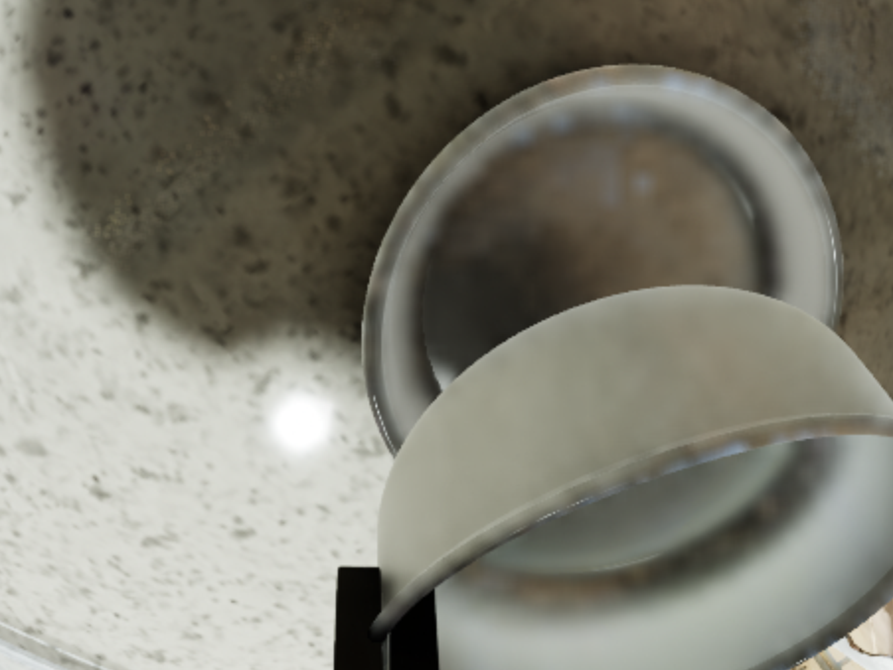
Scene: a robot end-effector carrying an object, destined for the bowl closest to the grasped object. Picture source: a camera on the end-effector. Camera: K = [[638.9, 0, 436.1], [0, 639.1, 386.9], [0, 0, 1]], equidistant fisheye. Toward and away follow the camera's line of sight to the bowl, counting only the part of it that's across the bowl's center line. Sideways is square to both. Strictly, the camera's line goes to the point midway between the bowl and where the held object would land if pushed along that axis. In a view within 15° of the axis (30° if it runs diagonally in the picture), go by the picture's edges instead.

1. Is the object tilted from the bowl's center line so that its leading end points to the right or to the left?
Right
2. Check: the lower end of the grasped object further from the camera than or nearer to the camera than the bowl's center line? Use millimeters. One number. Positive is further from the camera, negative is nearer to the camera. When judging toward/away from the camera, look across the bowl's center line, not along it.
1.4
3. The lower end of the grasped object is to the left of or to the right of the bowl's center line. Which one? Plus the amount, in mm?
19.7 mm left
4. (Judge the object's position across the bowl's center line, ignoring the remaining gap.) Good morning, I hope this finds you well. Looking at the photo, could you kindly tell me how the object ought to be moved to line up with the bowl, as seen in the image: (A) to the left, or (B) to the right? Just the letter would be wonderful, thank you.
B
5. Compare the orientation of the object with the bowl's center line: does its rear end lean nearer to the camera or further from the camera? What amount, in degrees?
11° further
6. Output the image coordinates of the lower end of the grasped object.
x=622, y=462
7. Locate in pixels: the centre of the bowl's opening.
x=638, y=345
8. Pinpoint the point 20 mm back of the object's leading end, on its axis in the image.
x=649, y=540
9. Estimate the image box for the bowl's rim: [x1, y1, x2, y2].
[378, 81, 836, 544]
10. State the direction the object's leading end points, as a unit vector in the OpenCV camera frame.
[-0.09, -0.68, 0.73]
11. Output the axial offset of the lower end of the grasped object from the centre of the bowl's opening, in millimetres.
28.6
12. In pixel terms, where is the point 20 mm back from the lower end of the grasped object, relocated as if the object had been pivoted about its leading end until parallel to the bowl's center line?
x=659, y=521
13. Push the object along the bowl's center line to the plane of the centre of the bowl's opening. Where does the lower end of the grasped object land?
x=580, y=399
